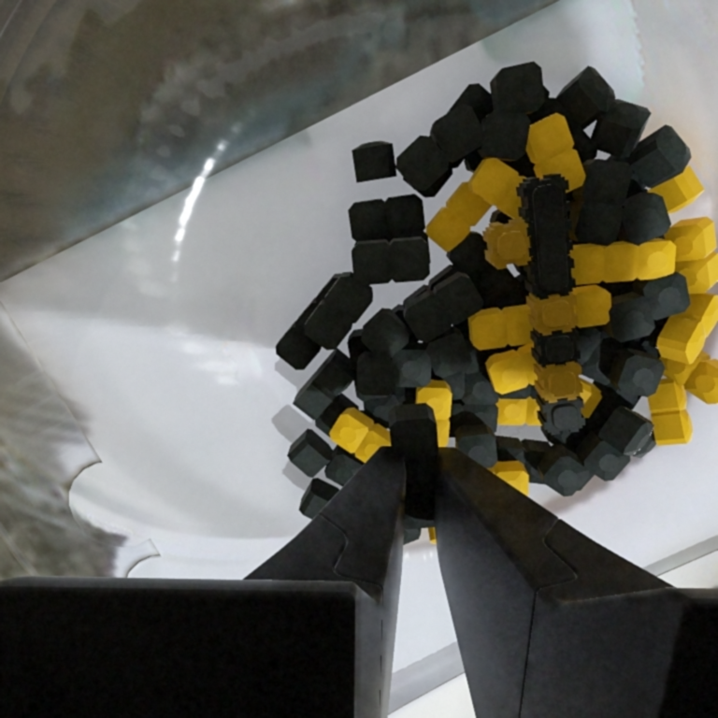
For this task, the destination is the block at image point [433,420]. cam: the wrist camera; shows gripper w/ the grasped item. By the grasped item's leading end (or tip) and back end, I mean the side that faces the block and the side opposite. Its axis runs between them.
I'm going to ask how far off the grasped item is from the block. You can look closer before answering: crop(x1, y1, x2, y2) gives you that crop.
crop(320, 370, 520, 570)
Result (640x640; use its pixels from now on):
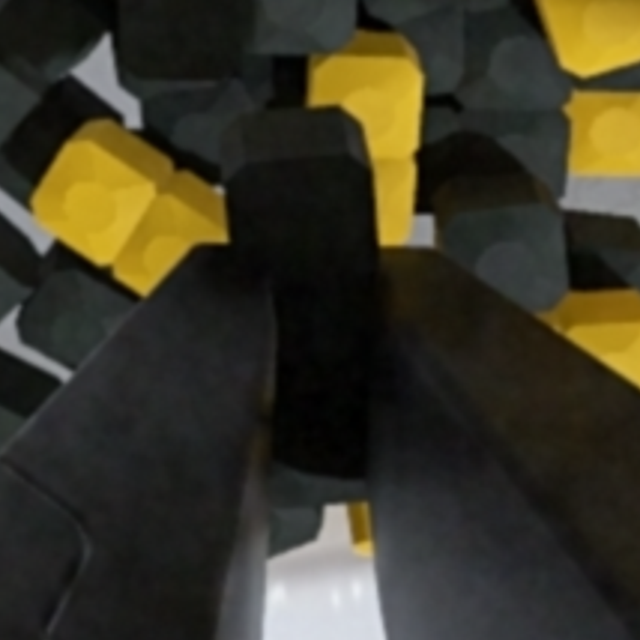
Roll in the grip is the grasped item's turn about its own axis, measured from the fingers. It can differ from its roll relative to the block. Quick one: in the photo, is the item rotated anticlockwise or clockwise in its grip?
It's rotated anticlockwise in its grip.
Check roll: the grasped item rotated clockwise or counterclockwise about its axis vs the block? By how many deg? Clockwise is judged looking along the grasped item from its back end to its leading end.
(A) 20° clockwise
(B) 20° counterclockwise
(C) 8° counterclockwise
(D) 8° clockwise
C
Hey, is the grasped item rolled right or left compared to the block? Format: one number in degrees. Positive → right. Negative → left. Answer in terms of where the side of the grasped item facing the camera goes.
-8
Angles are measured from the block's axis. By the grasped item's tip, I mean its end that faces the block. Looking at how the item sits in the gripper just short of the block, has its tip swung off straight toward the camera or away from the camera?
Its tip has swung 4° toward the camera.
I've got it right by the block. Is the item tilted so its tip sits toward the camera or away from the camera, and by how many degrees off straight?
Tip toward the camera, 4°
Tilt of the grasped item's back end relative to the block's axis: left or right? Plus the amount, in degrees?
1° right
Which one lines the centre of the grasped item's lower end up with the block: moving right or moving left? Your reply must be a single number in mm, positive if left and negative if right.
-5
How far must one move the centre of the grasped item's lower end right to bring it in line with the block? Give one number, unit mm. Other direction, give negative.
5
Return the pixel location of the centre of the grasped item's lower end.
x=303, y=280
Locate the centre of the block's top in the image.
x=363, y=159
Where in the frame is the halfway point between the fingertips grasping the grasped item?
x=295, y=327
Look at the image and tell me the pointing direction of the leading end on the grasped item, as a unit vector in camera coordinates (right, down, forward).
[0.02, -0.35, 0.94]
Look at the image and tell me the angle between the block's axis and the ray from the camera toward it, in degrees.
23
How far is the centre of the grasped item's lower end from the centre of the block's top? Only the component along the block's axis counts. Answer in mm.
17 mm
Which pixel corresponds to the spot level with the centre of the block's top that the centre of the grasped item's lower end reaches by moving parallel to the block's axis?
x=292, y=169
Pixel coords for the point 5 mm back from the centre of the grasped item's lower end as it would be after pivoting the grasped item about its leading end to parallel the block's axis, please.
x=307, y=319
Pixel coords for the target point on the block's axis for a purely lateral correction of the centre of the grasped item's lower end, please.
x=385, y=270
